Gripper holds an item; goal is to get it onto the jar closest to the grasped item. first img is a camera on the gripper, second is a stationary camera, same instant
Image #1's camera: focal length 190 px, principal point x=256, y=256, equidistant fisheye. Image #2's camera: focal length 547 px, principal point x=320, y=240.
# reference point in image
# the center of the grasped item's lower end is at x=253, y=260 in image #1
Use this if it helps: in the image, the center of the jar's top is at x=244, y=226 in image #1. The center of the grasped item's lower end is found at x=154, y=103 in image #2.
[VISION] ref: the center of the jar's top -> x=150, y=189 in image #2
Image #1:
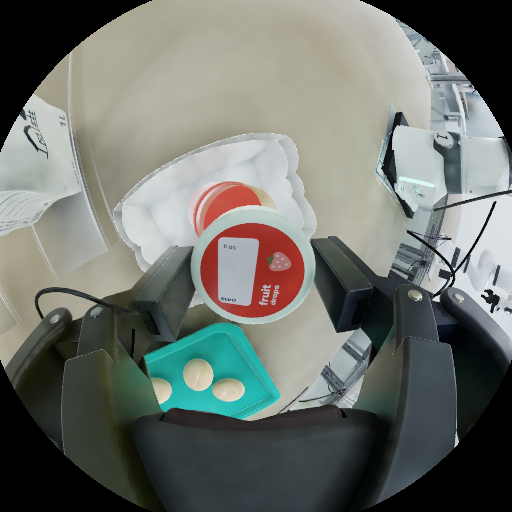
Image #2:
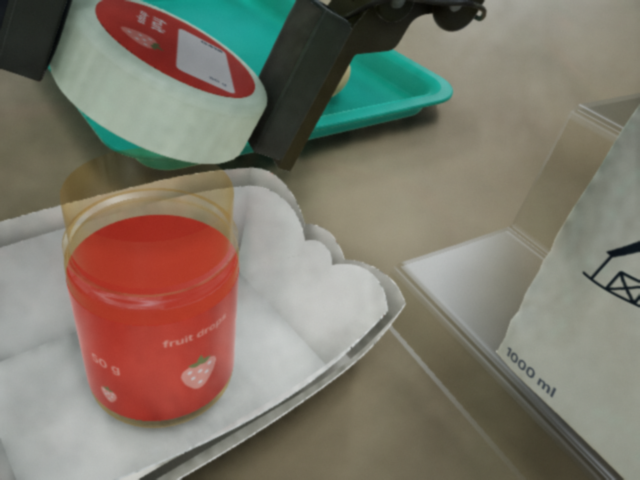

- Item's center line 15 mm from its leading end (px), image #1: x=252, y=273
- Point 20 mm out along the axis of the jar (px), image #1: x=259, y=234
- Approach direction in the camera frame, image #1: [-0.42, -0.34, 0.84]
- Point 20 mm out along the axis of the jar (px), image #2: x=144, y=125
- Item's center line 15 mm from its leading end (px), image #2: x=175, y=56
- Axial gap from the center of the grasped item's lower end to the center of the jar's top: 20.0 mm
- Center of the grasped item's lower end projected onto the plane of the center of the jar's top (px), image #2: x=158, y=163
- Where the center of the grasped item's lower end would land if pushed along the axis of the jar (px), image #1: x=239, y=248
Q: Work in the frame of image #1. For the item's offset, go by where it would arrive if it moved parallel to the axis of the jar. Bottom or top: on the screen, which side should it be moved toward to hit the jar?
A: top
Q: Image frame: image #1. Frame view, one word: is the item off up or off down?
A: down
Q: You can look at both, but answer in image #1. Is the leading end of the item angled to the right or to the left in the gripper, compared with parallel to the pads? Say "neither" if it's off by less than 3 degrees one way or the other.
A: neither
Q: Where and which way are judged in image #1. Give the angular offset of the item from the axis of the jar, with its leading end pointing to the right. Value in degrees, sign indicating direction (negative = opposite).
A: 25
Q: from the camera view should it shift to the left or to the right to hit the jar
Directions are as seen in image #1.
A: to the right
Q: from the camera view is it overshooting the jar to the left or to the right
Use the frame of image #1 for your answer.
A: to the left
